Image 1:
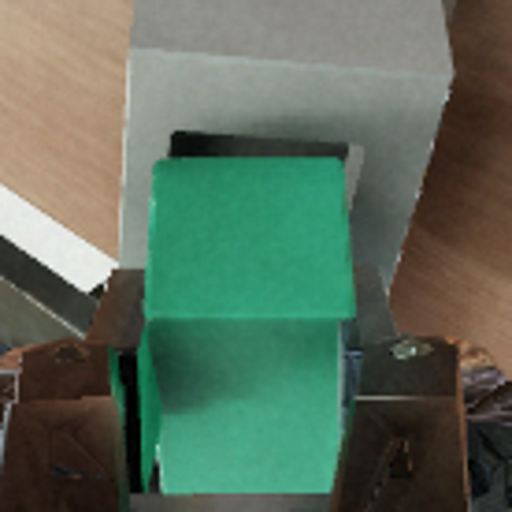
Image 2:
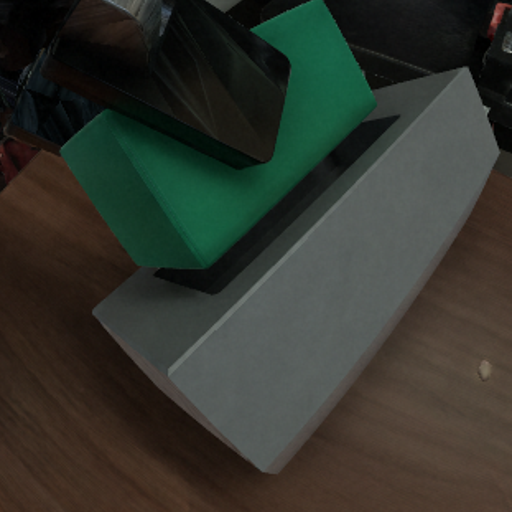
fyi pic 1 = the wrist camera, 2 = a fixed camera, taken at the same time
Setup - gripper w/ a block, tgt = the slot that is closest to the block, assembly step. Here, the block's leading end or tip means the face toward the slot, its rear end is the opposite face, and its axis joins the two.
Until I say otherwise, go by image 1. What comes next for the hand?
Twist the block 6 deg clockwise, as seen from its rear end. Move the block 2 mm farther from the camera. Then slide it straight in.
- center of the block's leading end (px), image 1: (247, 277)
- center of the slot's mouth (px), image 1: (246, 264)
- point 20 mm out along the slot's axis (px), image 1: (244, 364)
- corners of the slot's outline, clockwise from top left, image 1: (169, 129), (366, 145), (308, 371), (149, 359)
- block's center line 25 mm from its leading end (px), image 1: (247, 409)
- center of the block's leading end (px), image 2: (266, 180)
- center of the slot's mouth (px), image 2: (281, 191)
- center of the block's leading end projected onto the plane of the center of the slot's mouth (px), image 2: (276, 196)
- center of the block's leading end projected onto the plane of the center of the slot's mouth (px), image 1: (248, 258)
